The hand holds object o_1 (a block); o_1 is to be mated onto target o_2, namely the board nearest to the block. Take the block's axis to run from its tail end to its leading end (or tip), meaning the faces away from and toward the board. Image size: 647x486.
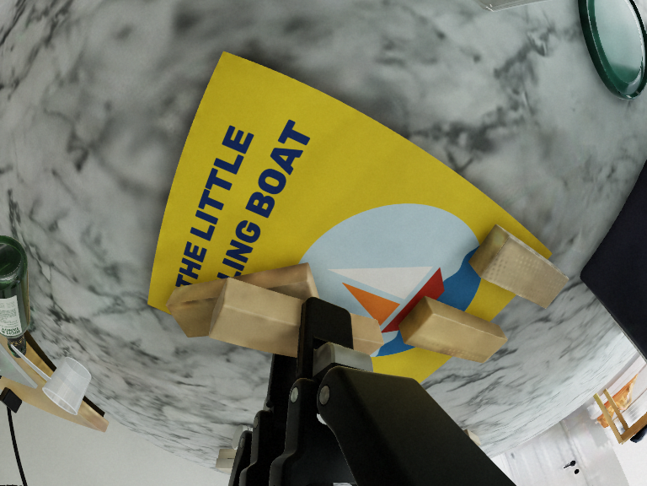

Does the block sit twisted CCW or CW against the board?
It sits twisted 3° CW.
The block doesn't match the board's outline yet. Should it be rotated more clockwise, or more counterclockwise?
It should be rotated more counterclockwise.
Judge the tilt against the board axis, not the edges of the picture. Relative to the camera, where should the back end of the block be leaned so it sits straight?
Toward the camera
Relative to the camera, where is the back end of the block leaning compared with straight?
Away from the camera
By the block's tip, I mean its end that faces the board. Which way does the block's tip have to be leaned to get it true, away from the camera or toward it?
Away
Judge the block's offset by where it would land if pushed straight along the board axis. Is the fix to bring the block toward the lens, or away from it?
Away from the lens, 1.4 mm.
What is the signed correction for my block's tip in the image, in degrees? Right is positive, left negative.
4°
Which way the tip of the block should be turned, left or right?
It should be turned to the right.
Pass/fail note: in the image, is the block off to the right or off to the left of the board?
Off to the left
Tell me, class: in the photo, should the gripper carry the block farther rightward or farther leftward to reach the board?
It should carry it farther rightward.
